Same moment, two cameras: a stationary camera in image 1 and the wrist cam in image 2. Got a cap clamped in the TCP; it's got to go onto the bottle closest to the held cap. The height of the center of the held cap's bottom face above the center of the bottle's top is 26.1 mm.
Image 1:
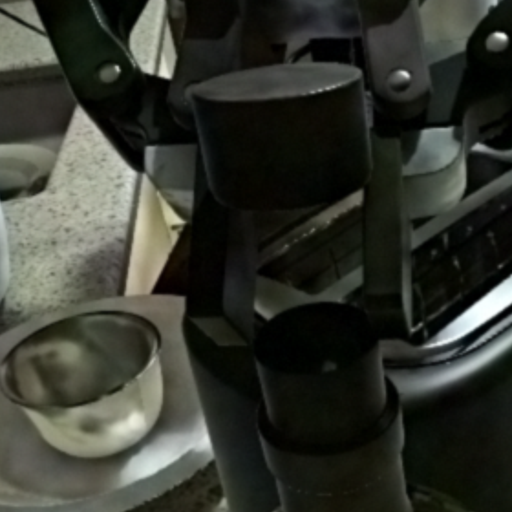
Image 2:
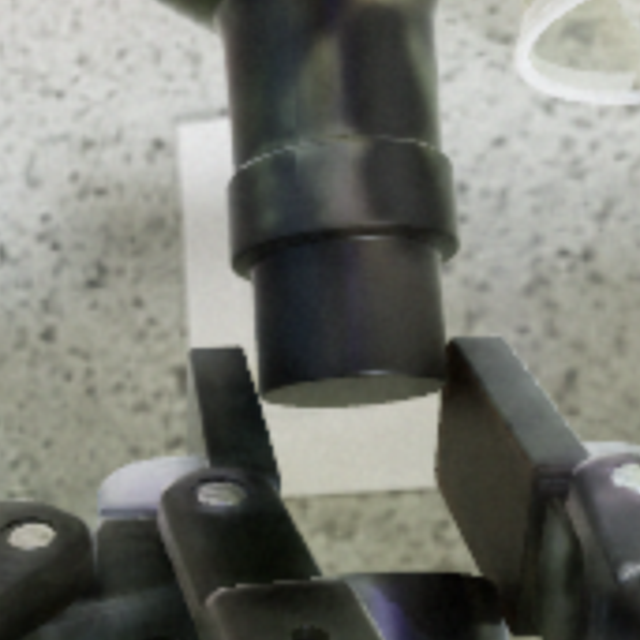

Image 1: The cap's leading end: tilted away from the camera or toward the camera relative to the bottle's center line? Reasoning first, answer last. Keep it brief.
If it were straight, the cap would be seen about 65° from end-on
It's seen about 73° from end-on
Its tail end leans 73 - 65 = 8° away from the camera, so its leading end points toward the camera
Answer: toward
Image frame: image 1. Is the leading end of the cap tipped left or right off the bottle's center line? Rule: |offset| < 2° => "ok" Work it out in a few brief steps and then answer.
Leading end at (292, 185)
10 mm back along its center line: (284, 131)
If it were straight, that would be at (283, 133)
The difference has a component of 1.1 px right
At about 5.58 px/mm, that's 1.1 / 5.58 = 0.2 mm
Its tail end leans asin(0.2 / 10) = 1° that way, so its leading end points left
Answer: ok
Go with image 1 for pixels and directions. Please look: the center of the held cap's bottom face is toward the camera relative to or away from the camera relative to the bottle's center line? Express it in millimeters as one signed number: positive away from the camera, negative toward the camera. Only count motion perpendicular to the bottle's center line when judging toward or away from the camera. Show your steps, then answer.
Image 1: leading end at (292, 185), bottle at (314, 335)
Image 2: leading end at (370, 591), bottle at (352, 393)
Let g be the gap along the axis, d the offset away from image 1's camera, and s the offset to the right in image 1
s ≈ 0.9 mm
In image 1 it looks 28.3 mm out along the axis: 0.82 g + 0.57 d = 28.3
In image 2 it looks 23.7 mm out along the axis: 0.99 g - 0.17 d - 0.01 s = 23.7
Solving: g = 26.0 mm, d = 12.2 mm
Answer: 12.2
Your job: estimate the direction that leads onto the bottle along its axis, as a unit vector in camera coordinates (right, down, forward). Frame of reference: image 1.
[0.09, 0.78, 0.62]
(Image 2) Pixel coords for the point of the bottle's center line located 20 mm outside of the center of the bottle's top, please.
(363, 546)
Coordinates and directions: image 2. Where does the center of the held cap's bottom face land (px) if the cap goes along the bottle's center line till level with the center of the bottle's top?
(354, 376)
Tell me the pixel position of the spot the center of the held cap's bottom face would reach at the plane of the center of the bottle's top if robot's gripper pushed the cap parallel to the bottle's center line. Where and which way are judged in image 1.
(313, 301)
